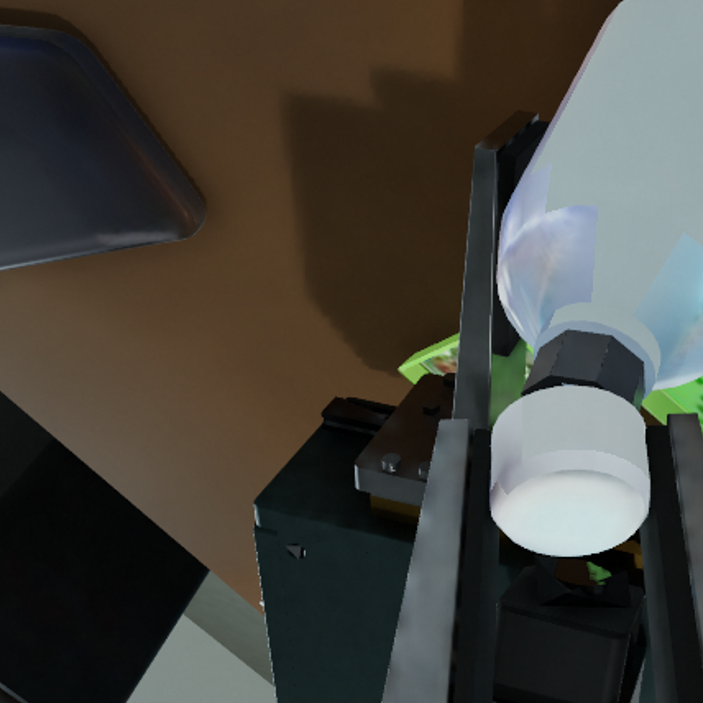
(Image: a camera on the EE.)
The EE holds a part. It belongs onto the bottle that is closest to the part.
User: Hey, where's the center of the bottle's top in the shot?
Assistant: (576, 416)

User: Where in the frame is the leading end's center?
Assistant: (569, 439)

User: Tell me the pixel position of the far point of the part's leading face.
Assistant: (554, 486)

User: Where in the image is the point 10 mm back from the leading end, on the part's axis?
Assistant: (571, 496)

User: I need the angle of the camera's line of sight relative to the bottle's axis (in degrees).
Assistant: 52 degrees

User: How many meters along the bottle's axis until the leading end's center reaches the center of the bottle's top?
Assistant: 0.0034 m

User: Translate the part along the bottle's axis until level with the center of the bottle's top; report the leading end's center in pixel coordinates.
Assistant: (575, 421)

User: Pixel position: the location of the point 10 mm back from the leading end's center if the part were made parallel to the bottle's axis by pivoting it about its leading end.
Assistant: (549, 496)

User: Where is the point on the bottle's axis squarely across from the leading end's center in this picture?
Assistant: (570, 433)

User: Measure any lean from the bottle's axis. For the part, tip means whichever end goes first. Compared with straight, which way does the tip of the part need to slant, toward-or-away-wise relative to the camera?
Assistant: Toward the camera

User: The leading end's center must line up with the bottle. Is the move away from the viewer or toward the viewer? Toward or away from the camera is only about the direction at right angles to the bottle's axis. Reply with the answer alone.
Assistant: Toward

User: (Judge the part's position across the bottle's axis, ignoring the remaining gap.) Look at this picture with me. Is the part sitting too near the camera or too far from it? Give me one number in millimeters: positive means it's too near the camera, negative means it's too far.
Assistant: -1.2 mm

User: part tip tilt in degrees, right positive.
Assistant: -17

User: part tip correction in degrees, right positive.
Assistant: 17
